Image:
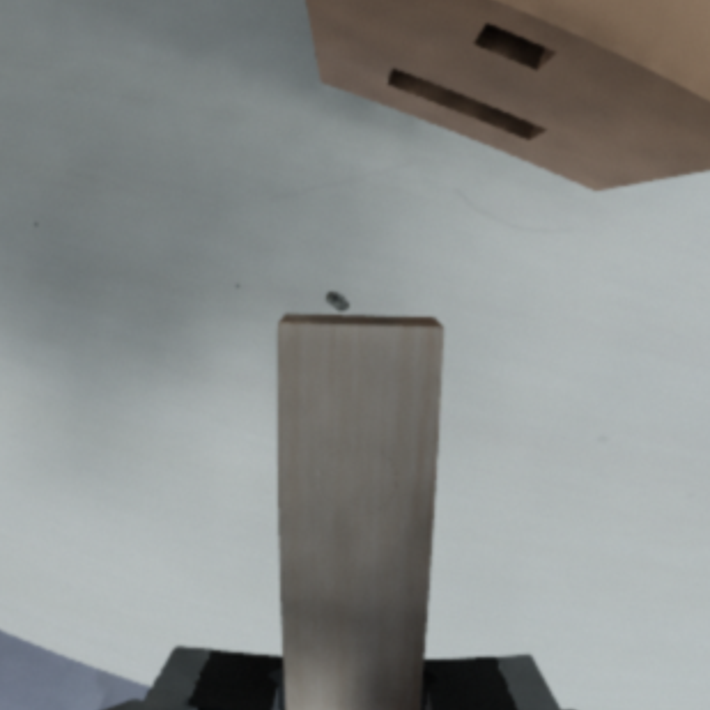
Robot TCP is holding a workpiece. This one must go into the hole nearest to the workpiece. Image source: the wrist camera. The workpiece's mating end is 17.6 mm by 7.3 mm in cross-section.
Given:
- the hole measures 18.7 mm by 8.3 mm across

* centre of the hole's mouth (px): (464, 105)
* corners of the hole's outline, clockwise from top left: (390, 67), (547, 130), (528, 140), (386, 84)
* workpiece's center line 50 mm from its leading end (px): (351, 690)
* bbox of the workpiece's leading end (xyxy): [277, 312, 444, 326]
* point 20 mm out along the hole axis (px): (403, 266)
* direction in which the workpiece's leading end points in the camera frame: [0.04, -0.99, -0.11]
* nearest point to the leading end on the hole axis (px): (382, 324)
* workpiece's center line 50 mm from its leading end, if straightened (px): (229, 675)
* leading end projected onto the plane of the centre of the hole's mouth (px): (446, 91)

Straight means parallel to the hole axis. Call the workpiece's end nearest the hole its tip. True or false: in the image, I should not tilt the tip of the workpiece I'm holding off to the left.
True

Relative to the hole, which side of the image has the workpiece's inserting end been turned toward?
Left

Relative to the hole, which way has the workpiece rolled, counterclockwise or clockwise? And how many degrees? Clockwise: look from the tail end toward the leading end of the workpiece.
0 deg

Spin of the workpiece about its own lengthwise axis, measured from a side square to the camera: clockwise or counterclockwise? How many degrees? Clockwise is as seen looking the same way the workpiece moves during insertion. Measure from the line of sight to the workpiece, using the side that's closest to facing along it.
clockwise, 1 deg

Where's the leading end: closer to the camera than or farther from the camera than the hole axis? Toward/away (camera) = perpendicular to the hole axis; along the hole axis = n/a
closer

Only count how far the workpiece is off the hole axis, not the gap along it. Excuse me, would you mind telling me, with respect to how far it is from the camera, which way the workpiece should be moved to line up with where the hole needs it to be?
Farther from the camera

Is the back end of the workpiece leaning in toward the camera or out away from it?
away

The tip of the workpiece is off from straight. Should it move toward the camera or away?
away
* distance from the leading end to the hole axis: 4.0 mm
